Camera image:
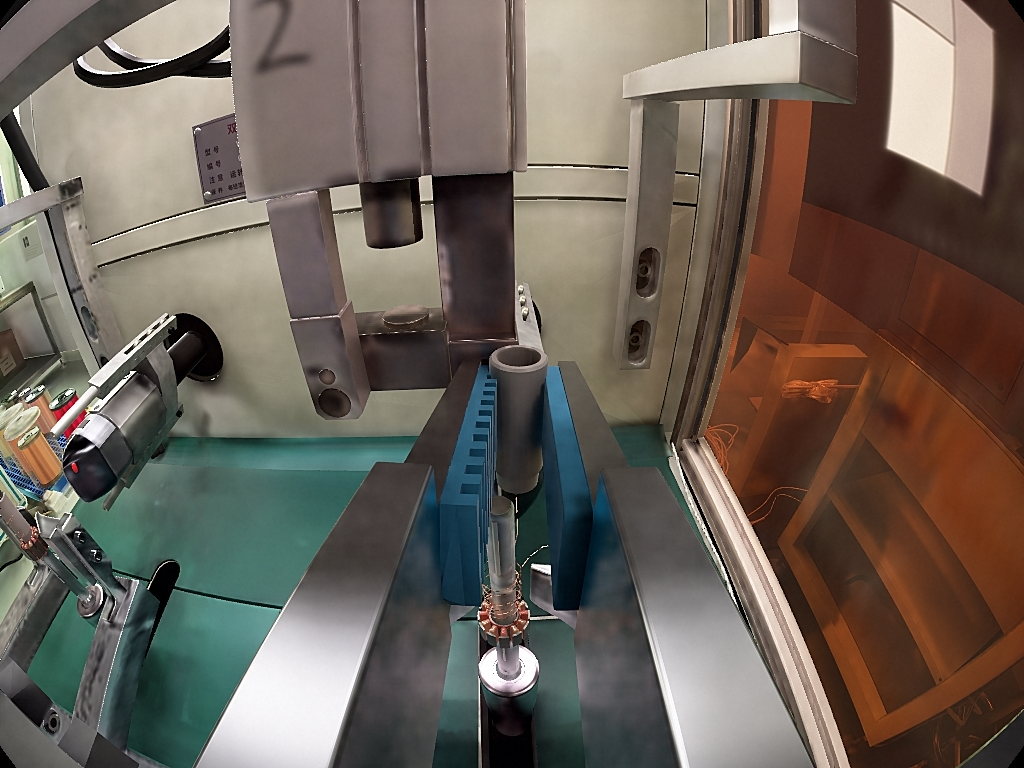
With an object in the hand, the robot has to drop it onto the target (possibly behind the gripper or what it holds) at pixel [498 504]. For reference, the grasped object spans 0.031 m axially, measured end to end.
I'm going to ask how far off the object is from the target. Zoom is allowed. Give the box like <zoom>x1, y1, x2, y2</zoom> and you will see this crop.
<zoom>390, 360, 620, 590</zoom>
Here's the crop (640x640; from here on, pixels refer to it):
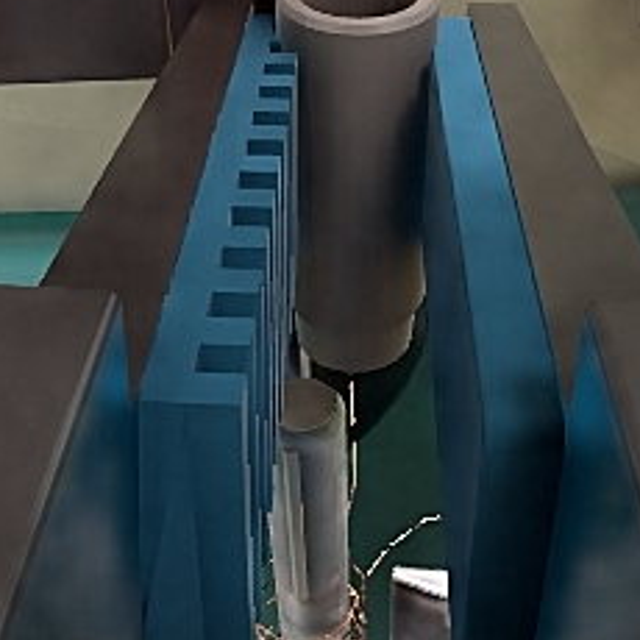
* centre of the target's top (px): (301,402)
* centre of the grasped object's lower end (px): (354,332)
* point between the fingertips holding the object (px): (357,112)
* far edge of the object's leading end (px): (351,295)
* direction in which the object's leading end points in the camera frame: [0.00, 0.87, 0.49]
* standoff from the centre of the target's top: 6.9 mm
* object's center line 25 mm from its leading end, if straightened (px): (351,76)
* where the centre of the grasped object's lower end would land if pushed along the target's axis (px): (354,388)

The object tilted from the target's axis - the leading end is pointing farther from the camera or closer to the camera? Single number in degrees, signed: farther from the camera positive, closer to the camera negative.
-4.2

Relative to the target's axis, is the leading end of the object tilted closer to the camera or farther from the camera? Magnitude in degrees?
closer, 4.2 deg

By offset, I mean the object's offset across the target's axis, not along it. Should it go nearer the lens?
Yes

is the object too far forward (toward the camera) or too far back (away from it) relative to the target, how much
too far back, 1.4 mm
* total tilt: 4.4 deg
